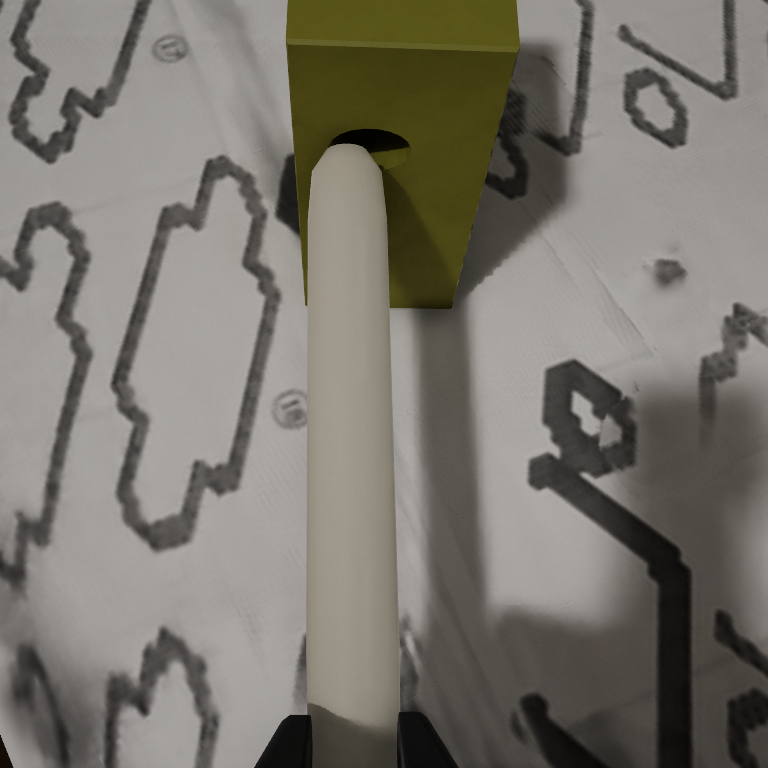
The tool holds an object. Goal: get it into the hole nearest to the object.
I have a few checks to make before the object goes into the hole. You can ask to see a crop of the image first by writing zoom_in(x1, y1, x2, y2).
zoom_in(140, 70, 510, 440)
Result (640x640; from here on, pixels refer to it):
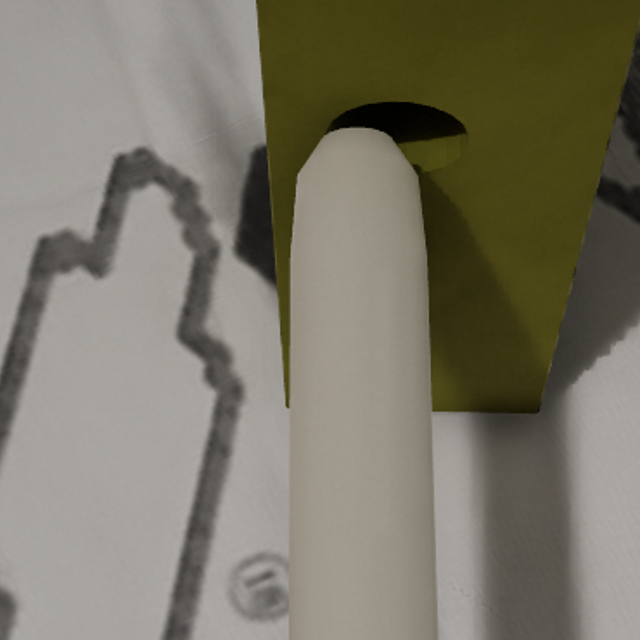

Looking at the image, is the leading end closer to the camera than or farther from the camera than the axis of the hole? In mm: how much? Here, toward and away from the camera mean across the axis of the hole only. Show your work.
Leading end at (357, 144), hole at (397, 139)
Gap along the axis ≈ 2.0 mm
Pushed straight in, it lands at (357, 127)
Its miss has a component of 11.3 px closer to the camera
Scale that way ≈ 6.74 px/mm
Offset = 11.3 / 6.74 = 1.7 mm
So: closer, 1.7 mm

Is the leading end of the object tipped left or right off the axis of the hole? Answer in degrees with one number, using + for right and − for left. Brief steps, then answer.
Leading end at (357, 144)
30 mm back along its center line: (361, 432)
If it were straight, that would be at (352, 432)
The difference has a component of 9.4 px right
At about 11.69 px/mm, that's 9.4 / 11.69 = 0.8 mm
Its tail end leans asin(0.8 / 30) = 2° that way, so its leading end points left
So: -2

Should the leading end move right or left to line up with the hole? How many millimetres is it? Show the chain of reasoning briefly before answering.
Leading end at (357, 144), hole at (397, 139)
Gap along the axis ≈ 2.0 mm
Pushed straight in, it lands at (357, 127)
Its miss has a component of 39.9 px left
Scale that way ≈ 10.61 px/mm
Offset = 39.9 / 10.61 = 3.8 mm
So: right, 3.8 mm

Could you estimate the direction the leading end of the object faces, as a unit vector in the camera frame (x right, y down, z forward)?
[-0.03, -0.92, 0.38]

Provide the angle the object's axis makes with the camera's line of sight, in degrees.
53°
